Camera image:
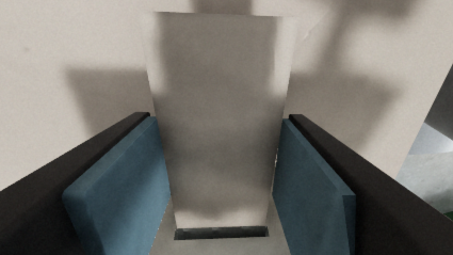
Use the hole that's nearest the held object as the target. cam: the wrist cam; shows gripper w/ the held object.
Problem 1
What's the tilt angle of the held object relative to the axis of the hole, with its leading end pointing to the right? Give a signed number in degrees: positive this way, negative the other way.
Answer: -1
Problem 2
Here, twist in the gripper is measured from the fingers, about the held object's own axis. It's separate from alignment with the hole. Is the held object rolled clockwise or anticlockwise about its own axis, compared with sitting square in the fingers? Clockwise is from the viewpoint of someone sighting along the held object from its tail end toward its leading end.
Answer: Anticlockwise
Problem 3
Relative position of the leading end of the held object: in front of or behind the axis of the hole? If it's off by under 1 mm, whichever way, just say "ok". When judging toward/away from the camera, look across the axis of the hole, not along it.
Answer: Behind
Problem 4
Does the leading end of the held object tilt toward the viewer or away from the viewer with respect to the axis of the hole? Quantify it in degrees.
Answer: 3° toward
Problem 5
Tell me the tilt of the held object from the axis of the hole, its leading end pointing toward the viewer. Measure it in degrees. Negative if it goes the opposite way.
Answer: 3
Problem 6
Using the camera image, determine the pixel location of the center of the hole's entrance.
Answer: (222, 232)
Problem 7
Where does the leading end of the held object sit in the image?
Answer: (221, 224)
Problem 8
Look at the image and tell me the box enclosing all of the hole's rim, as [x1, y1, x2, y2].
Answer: [173, 225, 269, 240]
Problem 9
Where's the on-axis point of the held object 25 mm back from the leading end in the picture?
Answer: (221, 177)
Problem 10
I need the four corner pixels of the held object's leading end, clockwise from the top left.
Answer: (178, 223), (263, 221), (264, 225), (177, 228)
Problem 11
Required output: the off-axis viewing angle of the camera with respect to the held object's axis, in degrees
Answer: 39
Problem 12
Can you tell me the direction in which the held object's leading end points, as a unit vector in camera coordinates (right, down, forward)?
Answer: [-0.03, 0.82, 0.57]
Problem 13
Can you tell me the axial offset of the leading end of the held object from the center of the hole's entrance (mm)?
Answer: 3.0
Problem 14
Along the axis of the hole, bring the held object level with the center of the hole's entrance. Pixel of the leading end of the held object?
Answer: (221, 229)
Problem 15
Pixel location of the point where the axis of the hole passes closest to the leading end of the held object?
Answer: (221, 228)
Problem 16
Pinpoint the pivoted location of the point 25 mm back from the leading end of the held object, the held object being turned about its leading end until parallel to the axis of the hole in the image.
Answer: (220, 179)
